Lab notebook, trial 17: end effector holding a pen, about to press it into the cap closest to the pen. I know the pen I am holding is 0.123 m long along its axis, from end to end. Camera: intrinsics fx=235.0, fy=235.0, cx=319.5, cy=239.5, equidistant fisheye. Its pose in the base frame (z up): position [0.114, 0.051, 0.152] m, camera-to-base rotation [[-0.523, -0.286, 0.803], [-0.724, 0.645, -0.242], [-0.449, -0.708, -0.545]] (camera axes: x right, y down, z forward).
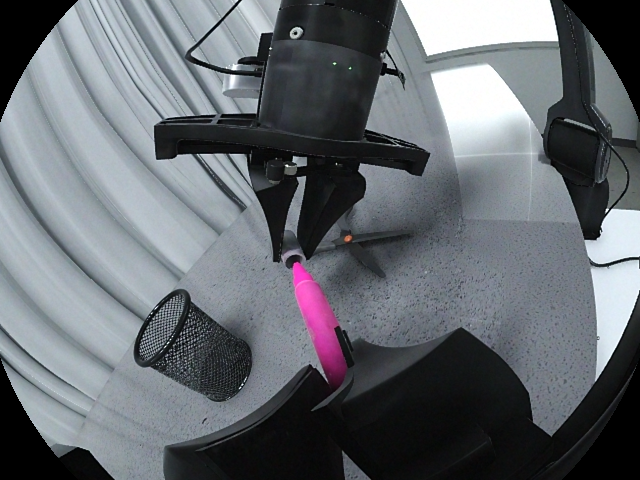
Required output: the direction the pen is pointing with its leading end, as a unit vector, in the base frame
[0.95, -0.29, 0.08]
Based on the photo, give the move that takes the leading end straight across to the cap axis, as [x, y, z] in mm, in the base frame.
[0.4, 1.0, -2.0]
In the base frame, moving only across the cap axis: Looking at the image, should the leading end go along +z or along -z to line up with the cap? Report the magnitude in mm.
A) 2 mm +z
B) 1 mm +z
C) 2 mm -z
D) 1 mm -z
C
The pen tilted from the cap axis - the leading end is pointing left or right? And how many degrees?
0°
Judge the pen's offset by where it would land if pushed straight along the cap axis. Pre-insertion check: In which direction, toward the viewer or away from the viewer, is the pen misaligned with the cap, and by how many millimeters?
Toward the viewer, 2 mm
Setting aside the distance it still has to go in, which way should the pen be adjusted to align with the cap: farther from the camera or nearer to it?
Farther
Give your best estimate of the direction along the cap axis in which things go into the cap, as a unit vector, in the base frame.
[0.96, -0.29, 0.04]
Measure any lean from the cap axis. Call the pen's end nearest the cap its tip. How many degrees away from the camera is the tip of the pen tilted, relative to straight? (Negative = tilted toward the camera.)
-2°
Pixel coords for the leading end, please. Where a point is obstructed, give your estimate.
(295, 263)
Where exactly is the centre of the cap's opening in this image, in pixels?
(294, 262)
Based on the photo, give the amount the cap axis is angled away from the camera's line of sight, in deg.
38°
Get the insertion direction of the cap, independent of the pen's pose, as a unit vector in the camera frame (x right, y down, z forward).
[-0.31, -0.49, 0.82]
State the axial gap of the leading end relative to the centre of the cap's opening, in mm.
4 mm
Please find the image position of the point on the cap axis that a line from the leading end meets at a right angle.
(296, 265)
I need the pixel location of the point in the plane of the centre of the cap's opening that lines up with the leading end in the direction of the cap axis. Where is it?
(294, 259)
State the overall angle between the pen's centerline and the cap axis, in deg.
2°
